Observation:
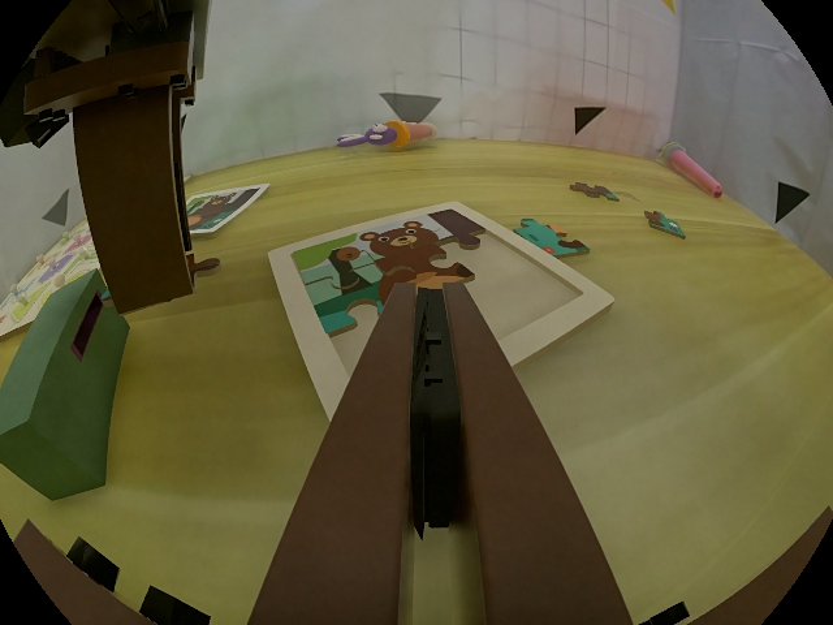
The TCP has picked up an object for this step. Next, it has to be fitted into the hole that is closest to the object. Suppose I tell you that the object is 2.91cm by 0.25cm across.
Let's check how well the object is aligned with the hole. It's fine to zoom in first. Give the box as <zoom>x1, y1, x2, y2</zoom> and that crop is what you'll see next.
<zoom>20, 200, 240, 420</zoom>
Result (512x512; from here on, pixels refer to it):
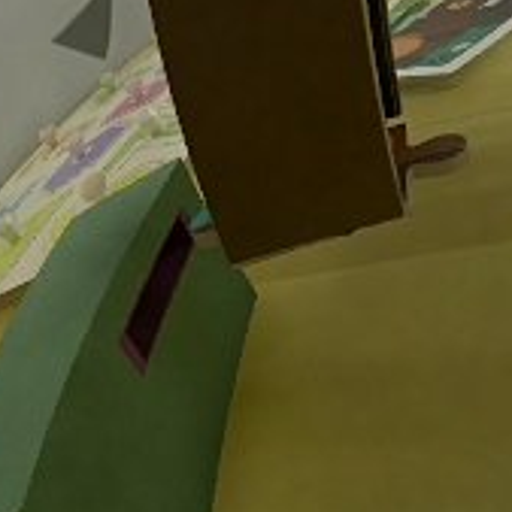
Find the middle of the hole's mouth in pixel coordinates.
(161, 282)
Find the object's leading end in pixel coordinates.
(193, 231)
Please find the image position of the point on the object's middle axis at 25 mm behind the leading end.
(325, 188)
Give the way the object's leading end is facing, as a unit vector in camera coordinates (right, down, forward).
[-0.81, 0.26, -0.52]
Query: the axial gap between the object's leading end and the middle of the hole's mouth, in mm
10 mm
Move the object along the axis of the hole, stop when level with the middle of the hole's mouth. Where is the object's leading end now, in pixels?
(149, 254)
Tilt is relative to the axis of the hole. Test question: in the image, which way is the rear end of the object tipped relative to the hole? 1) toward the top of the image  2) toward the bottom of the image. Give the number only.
2
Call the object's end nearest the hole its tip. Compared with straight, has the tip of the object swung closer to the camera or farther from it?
closer
